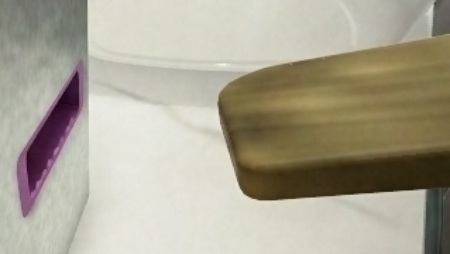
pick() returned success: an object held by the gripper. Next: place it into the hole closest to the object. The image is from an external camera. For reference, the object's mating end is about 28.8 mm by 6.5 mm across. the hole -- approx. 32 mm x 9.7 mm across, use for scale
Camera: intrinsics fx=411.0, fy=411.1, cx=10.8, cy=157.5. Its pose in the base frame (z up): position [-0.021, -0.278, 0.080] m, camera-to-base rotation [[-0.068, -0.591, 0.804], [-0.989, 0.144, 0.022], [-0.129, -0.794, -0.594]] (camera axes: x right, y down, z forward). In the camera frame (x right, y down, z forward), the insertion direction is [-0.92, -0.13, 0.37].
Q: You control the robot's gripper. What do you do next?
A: Swing the object's back end 14 degrees down in the image and 6 degrees away from the camera, pivoting on its leading end. Move the object 2.4 mm down in the image. Then guide it straight in.

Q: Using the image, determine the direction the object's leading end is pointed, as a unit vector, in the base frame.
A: [0.38, 0.89, -0.25]

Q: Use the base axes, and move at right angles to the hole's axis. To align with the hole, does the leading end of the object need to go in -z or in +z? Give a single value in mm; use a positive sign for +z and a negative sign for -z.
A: -2.2

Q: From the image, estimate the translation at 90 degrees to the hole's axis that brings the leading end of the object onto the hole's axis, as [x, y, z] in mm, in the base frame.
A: [-0.8, 0.4, -2.2]

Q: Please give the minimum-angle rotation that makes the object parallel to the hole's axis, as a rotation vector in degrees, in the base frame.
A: [13, -6, -3]

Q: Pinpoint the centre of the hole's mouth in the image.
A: [57, 127]

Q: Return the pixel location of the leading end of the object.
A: [220, 129]

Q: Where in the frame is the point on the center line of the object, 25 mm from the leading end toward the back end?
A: [431, 104]

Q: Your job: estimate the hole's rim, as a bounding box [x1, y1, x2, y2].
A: [25, 68, 79, 202]

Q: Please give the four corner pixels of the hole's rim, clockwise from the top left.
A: [78, 68], [79, 109], [30, 202], [25, 154]

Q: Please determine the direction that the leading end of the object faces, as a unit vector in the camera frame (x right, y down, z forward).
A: [-0.87, 0.10, 0.48]

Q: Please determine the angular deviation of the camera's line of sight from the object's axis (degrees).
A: 89 degrees

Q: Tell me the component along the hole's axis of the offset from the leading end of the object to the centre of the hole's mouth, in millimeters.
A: 27.1 mm

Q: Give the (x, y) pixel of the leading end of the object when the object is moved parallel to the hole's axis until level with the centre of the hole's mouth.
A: [58, 114]

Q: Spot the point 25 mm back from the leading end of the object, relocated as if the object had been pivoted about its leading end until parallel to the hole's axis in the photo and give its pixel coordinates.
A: [419, 148]

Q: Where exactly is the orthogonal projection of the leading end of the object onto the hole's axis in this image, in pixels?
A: [217, 144]
